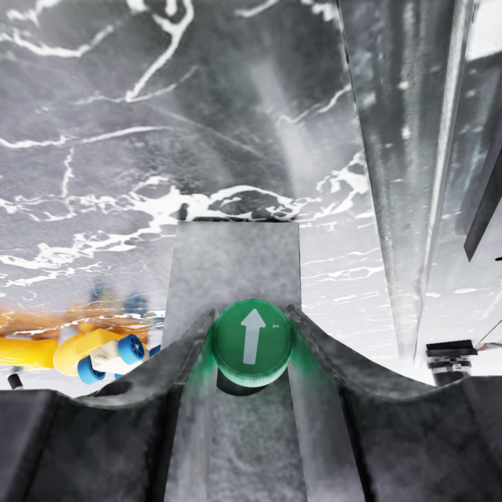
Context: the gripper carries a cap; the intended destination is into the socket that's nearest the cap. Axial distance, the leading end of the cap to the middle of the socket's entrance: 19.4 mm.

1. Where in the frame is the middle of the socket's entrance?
(241, 355)

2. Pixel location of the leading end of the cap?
(252, 346)

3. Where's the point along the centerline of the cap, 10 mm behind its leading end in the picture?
(252, 338)

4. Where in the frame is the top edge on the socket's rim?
(241, 318)

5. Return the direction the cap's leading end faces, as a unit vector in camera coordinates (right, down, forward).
[0.02, 0.51, 0.86]

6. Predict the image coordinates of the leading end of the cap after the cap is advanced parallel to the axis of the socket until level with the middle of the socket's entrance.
(253, 354)

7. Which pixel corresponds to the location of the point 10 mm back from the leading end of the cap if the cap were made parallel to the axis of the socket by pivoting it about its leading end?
(252, 341)

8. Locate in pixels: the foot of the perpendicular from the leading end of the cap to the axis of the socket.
(239, 347)

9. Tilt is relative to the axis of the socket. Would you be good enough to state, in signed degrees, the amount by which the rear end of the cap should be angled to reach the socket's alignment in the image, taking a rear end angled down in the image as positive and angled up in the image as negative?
+5°

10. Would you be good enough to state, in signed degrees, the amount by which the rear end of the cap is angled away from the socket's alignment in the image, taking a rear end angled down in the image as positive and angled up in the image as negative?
-5°

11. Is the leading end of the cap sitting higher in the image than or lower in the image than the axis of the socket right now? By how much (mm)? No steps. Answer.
Higher, 0.5 mm
